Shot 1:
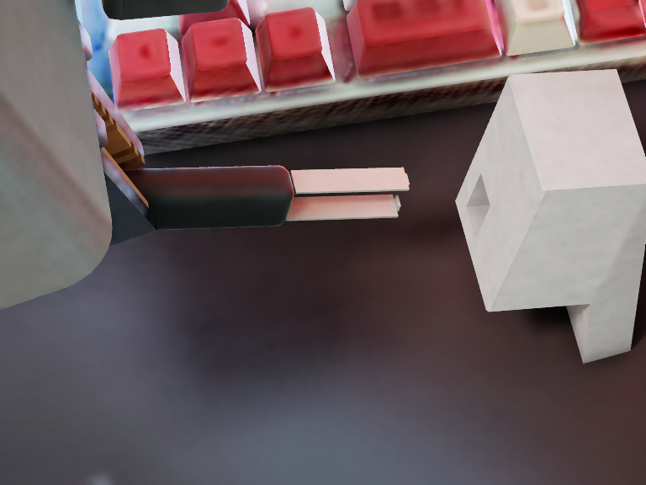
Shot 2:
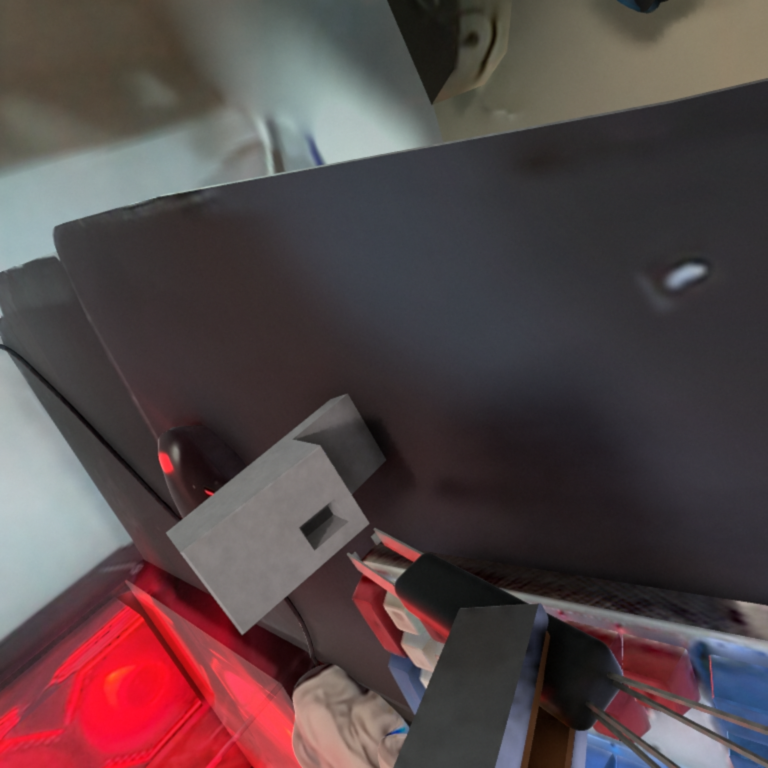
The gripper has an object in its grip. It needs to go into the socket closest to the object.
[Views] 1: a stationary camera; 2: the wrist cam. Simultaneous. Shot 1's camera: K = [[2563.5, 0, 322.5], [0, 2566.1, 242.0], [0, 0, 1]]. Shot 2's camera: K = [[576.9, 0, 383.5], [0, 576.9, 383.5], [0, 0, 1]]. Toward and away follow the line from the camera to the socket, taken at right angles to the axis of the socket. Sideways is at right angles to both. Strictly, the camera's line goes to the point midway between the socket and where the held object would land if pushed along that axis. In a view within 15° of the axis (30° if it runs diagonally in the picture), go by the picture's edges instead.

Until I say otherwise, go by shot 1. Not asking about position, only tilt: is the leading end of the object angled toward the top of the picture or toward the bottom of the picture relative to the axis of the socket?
Down
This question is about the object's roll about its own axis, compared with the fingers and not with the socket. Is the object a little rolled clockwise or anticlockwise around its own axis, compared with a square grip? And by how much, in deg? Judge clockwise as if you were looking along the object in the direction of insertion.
3 degrees anticlockwise
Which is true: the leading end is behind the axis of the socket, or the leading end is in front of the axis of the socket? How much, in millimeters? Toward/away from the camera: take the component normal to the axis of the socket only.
6 mm behind
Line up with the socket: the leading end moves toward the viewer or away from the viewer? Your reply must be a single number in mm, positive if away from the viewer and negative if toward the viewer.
-6
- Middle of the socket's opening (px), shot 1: (478,206)
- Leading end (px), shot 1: (402,192)
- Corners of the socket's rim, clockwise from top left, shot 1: (480,172), (490,205), (475,239), (466,206)
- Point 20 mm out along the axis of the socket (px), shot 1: (392,212)
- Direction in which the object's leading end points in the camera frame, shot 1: [0.96, -0.03, 0.29]
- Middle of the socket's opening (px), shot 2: (324,524)
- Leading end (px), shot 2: (365,548)
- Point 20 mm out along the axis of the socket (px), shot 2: (353,539)
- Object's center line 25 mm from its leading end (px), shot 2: (411,576)
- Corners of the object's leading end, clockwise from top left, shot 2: (345,553), (374,527), (384,542), (357,569)
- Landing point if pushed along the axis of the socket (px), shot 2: (342,536)
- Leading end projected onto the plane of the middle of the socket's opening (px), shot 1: (468,188)
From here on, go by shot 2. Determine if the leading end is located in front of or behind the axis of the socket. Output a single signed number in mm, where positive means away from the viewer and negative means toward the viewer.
7
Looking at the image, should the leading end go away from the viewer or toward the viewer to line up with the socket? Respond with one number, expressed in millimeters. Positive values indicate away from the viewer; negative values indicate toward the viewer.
-7
